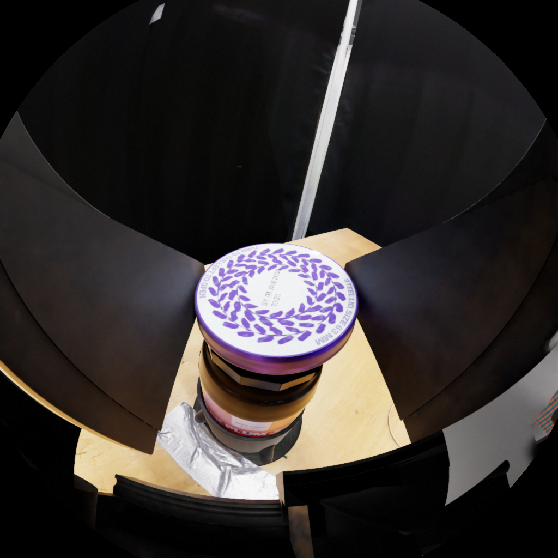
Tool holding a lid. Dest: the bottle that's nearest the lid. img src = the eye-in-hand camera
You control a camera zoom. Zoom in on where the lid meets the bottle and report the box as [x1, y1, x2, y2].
[170, 200, 390, 420]
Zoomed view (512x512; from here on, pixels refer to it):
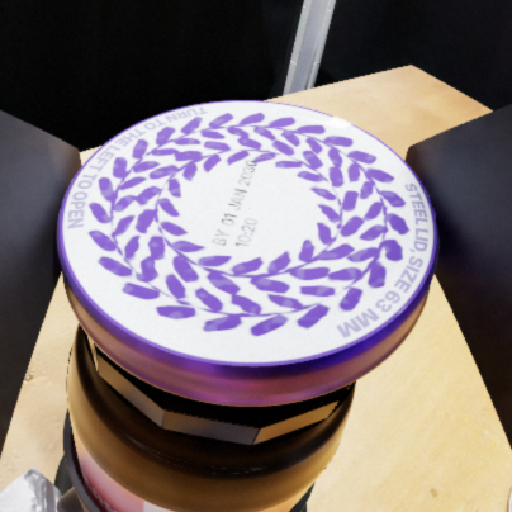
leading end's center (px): (247, 236)
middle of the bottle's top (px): (233, 290)
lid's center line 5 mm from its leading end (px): (248, 215)
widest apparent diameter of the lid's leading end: 368 px
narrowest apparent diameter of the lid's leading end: 275 px
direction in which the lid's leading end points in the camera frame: [-0.03, 0.77, 0.64]
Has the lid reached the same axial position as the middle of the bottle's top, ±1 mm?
no
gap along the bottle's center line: 14.9 mm
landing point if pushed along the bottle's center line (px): (233, 290)
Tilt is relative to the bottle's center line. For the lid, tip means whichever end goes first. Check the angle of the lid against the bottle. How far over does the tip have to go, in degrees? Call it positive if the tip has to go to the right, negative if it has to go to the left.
-9°
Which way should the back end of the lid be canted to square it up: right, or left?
It should be canted right.
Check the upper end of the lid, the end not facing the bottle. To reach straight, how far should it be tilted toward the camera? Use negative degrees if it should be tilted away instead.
-6°
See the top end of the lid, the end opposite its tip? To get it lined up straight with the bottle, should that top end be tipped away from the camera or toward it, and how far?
Away from the camera, 6 degrees.
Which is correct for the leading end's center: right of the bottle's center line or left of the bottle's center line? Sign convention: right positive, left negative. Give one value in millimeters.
0.1
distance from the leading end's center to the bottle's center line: 0.1 mm
